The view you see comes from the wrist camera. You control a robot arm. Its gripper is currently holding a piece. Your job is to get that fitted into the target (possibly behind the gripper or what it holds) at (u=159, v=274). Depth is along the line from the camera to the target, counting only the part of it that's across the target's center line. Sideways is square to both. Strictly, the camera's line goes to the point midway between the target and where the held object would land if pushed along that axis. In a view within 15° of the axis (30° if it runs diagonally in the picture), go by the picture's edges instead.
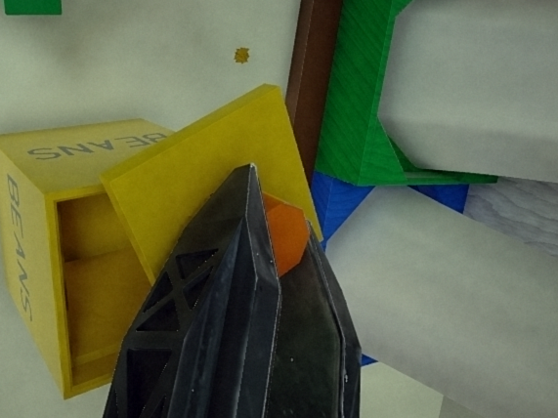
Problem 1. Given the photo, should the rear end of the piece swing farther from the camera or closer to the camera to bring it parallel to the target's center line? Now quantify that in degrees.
0 degrees

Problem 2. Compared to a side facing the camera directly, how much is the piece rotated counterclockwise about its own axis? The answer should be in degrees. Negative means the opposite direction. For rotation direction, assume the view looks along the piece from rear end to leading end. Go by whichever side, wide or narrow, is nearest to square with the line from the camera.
-34

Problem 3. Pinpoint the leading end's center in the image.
(214, 205)

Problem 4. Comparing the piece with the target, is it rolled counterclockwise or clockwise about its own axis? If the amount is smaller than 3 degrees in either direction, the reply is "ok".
counterclockwise

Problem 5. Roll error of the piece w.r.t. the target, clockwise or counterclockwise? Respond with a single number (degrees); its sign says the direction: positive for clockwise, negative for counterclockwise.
-21

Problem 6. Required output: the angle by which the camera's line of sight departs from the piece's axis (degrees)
37

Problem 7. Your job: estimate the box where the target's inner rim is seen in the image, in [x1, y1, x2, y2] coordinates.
[55, 167, 239, 390]

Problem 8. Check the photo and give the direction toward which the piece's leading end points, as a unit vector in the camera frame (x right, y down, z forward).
[-0.53, -0.23, 0.82]

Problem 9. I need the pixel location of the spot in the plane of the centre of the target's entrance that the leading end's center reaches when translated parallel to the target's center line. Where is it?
(204, 200)

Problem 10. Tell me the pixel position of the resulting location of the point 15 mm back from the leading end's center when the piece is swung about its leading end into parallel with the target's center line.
(249, 225)
